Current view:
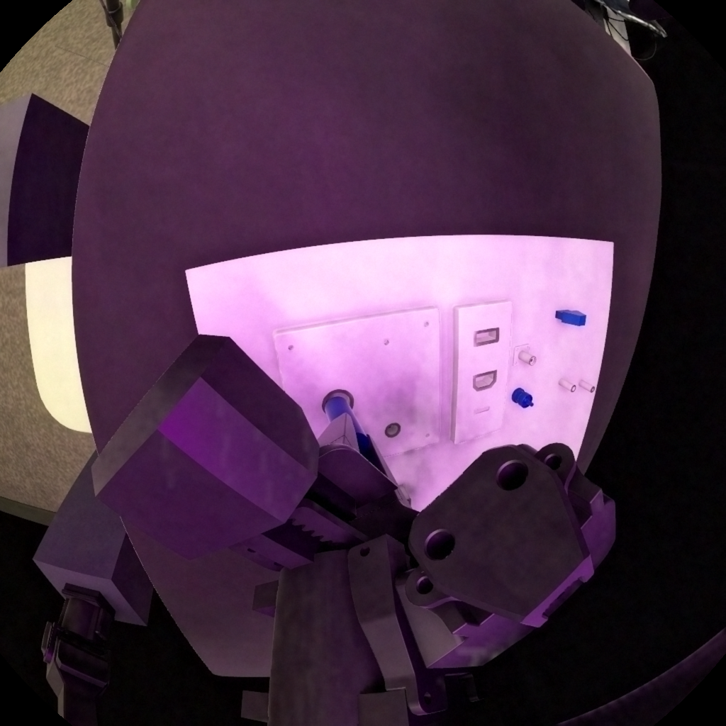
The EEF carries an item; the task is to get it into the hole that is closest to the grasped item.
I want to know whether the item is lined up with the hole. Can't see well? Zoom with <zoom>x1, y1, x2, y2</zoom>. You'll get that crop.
<zoom>290, 340, 390, 440</zoom>
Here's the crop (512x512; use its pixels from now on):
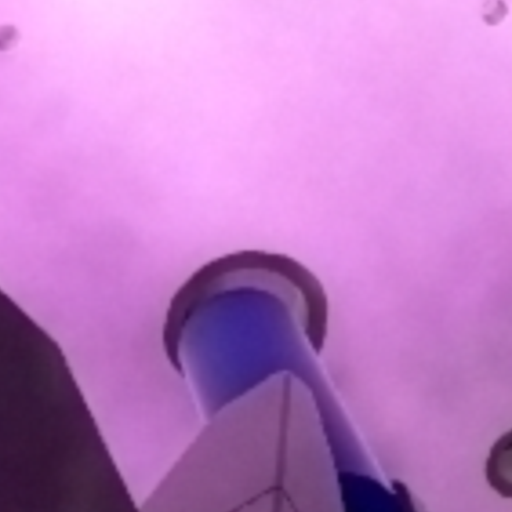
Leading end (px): (239, 343)
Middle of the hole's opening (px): (246, 326)
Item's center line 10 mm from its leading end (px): (255, 377)
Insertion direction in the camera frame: [-0.26, -0.35, 0.90]
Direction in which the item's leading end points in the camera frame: [-0.27, -0.29, 0.92]
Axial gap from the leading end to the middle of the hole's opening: 4.8 mm
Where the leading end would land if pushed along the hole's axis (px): (232, 326)
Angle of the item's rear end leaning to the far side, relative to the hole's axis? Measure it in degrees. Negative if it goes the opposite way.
-3
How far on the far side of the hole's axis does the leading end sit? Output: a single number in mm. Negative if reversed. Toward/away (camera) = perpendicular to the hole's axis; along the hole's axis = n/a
-0.8
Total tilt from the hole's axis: 3°
